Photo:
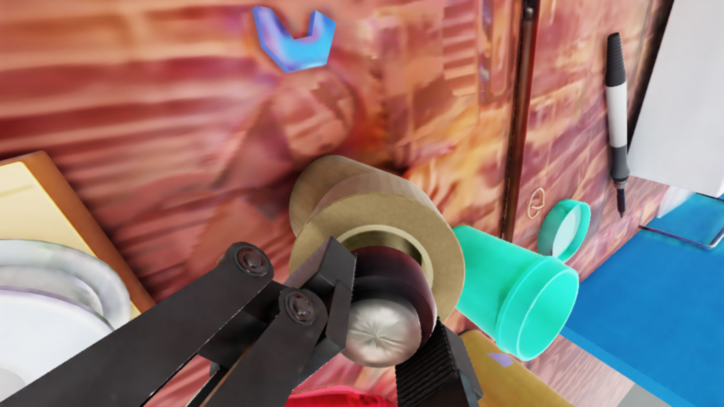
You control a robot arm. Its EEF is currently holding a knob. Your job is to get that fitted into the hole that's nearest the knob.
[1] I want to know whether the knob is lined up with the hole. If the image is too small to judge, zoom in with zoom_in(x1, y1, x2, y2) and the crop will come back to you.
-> zoom_in(260, 197, 470, 407)
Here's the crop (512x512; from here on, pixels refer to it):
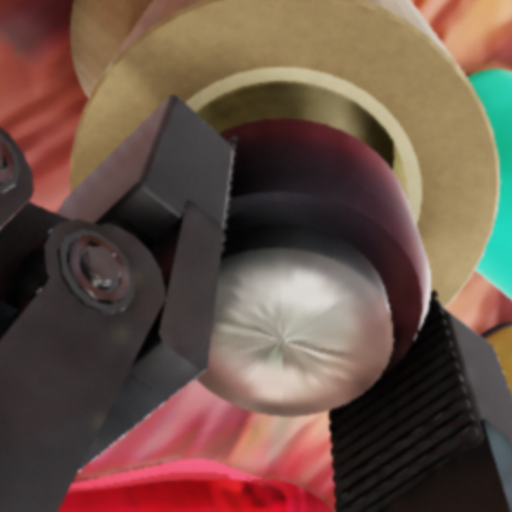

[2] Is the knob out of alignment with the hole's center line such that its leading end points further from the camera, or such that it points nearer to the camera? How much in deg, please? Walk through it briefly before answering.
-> Leading end at [285, 224]
10 mm back along its center line: [283, 287]
If it were straight, that would be at [287, 278]
The difference has a component of 8.5 px further from the camera
At about 8.27 px/mm, that's 8.5 / 8.27 = 1.0 mm
Its rear end leans asin(1.0 / 10) = 6° that way, so its leading end points nearer to the camera
So: 6° nearer

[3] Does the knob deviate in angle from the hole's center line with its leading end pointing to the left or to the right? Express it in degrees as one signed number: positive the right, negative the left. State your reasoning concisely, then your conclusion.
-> Leading end at [285, 224]
10 mm back along its center line: [283, 287]
If it were straight, that would be at [287, 278]
The difference has a component of 3.5 px to the left
At about 9.66 px/mm, that's 3.5 / 9.66 = 0.4 mm
Its rear end leans asin(0.4 / 10) = 2° that way, so its leading end points to the right
So: 2
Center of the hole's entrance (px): [282, 197]
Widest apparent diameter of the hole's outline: 248 px
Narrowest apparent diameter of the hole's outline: 220 px
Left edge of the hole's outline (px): [158, 198]
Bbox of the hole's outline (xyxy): [159, 81, 407, 302]
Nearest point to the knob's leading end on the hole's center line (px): [282, 224]
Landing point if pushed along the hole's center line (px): [285, 197]
